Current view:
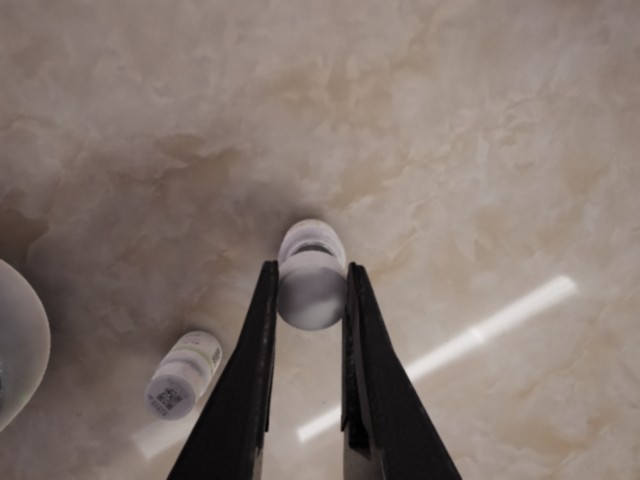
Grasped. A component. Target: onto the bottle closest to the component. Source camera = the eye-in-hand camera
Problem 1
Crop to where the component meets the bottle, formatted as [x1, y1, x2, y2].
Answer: [260, 230, 390, 360]
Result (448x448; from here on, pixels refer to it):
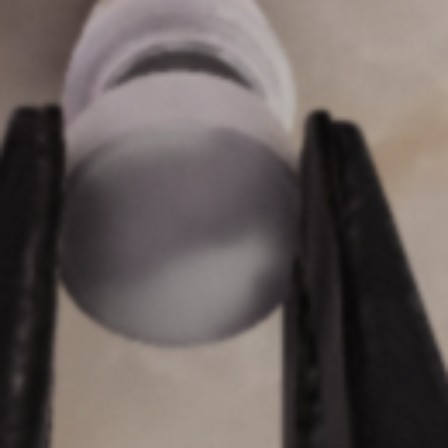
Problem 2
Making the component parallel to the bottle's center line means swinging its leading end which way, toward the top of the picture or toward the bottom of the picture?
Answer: down
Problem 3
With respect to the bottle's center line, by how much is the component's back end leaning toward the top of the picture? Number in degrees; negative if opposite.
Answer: -13
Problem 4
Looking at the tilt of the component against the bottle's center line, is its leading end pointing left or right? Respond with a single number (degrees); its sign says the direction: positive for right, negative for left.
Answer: -1
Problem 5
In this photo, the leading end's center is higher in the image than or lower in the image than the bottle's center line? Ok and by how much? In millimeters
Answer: 1.7 mm lower
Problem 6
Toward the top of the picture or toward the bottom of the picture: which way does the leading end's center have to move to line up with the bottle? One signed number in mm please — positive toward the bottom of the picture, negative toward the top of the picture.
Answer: -1.7
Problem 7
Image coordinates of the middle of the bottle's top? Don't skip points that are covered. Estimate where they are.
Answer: (181, 132)
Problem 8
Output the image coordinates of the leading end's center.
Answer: (177, 182)
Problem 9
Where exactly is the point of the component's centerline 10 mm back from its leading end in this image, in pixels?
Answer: (180, 227)
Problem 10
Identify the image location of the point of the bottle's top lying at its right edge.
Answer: (275, 131)
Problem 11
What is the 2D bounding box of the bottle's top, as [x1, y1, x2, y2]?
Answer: [88, 40, 273, 220]
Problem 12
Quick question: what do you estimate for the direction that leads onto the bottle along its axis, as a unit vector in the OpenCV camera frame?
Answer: [-0.04, -0.16, 0.99]
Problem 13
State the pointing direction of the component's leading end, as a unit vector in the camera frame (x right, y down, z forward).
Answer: [-0.05, -0.37, 0.93]
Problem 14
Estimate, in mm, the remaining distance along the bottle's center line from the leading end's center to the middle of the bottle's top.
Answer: Can't tell exactly from nearly end-on: roughly 12 to 29 mm. A side view would help.
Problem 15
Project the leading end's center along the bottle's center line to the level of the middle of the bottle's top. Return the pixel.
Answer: (175, 144)
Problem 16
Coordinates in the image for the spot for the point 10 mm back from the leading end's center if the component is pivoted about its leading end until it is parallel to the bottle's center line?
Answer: (179, 208)
